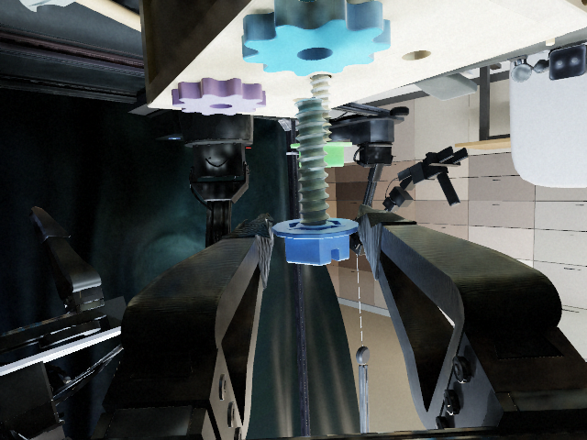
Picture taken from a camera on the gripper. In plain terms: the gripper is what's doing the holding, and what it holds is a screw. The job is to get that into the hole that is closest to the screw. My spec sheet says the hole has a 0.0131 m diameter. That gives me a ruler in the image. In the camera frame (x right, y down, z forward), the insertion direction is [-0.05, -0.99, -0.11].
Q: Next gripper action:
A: Tilt the screw's tail end 4° toward the viewer, pivoting on its leading end. Move the screw 3 mm to the right and 2 mm away from the viewer. Then slide it straight in.
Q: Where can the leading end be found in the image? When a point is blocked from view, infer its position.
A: (308, 100)
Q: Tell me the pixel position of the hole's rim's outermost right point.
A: (333, 53)
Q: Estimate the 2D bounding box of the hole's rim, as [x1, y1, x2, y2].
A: [297, 47, 333, 60]
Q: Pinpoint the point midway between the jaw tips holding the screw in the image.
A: (313, 215)
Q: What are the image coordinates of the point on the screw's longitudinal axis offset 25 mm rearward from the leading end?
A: (311, 168)
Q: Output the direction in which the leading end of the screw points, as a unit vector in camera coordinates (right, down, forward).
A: [-0.05, -0.98, -0.17]
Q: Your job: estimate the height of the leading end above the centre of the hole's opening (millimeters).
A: 17
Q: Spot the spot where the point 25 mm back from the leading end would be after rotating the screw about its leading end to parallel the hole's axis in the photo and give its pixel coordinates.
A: (311, 168)
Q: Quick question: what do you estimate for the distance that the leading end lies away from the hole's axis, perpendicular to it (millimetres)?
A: 4
